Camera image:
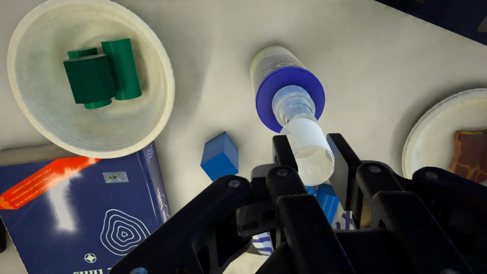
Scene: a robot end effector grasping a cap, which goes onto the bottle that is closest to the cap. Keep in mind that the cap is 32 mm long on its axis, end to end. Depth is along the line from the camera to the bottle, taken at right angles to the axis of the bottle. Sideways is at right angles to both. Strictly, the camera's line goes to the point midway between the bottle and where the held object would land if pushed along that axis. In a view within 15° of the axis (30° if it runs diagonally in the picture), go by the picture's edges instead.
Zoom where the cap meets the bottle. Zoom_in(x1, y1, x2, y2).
zoom_in(260, 100, 360, 200)
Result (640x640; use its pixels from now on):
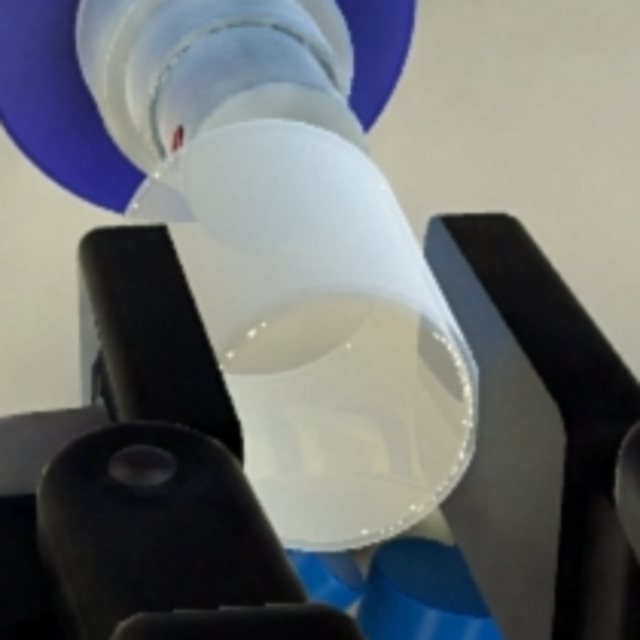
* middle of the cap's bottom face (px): (259, 254)
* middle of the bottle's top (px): (277, 172)
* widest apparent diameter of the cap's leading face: 291 px
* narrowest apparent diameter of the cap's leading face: 259 px
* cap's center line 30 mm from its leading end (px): (332, 417)
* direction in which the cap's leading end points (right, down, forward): [-0.02, -0.39, 0.92]
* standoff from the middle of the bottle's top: 16.1 mm
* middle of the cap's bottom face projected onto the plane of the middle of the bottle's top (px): (229, 188)
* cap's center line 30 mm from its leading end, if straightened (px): (328, 412)
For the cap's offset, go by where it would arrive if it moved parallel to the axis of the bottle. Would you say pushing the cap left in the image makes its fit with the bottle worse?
Yes
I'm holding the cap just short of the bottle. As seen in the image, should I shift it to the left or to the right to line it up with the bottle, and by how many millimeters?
To the right, 4.5 mm
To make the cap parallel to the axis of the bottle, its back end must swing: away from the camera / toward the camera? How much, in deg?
toward, 1°
